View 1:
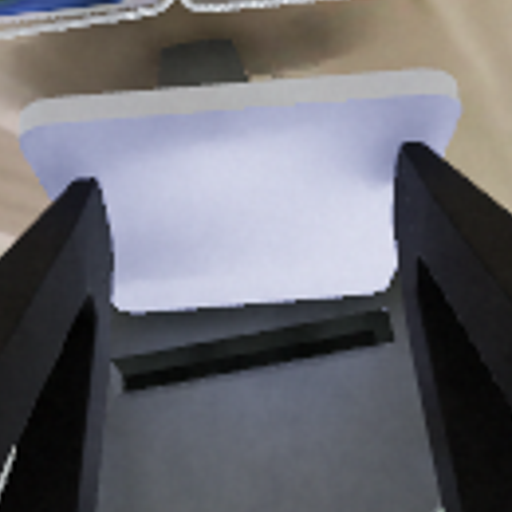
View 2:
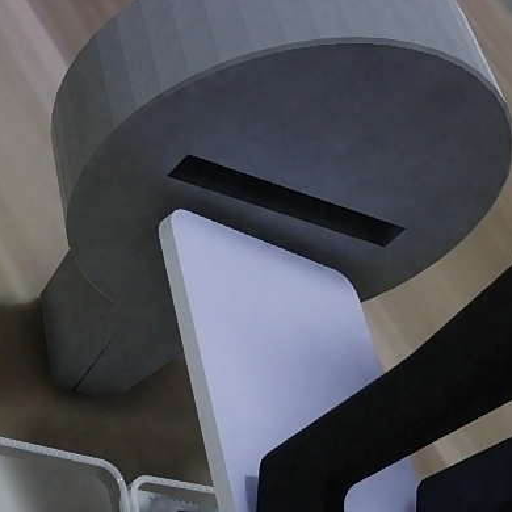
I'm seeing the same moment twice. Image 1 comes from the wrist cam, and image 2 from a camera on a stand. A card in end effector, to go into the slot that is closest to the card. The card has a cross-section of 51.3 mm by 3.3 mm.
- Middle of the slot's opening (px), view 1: (253, 350)
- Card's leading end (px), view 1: (251, 294)
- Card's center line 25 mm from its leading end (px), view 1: (248, 250)
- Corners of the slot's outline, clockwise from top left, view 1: (109, 359), (386, 308), (395, 341), (113, 395)
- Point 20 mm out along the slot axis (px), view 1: (254, 326)
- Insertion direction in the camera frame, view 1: [0.01, 0.46, 0.89]
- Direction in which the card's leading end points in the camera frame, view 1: [0.04, 0.48, 0.87]
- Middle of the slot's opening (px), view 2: (292, 203)
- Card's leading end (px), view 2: (258, 246)
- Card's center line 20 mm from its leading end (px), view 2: (283, 337)
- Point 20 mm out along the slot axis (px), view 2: (319, 291)
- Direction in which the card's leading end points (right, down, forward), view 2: [-0.16, -0.77, 0.62]
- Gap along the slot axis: 3.6 mm
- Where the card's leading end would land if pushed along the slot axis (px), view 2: (254, 231)
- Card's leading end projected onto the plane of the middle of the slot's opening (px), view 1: (251, 299)

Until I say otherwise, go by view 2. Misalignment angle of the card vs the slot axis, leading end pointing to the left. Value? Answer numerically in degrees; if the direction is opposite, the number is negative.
0

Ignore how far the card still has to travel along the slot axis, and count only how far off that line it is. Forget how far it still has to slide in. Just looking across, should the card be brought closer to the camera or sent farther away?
closer

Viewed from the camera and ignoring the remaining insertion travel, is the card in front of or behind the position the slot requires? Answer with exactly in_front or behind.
behind

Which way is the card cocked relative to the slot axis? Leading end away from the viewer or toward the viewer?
Toward

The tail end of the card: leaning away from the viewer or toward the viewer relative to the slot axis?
Away

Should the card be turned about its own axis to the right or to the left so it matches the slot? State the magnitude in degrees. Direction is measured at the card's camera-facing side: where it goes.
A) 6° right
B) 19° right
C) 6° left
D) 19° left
C

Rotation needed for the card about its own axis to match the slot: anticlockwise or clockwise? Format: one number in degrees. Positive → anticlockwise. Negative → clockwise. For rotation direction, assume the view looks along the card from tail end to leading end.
6
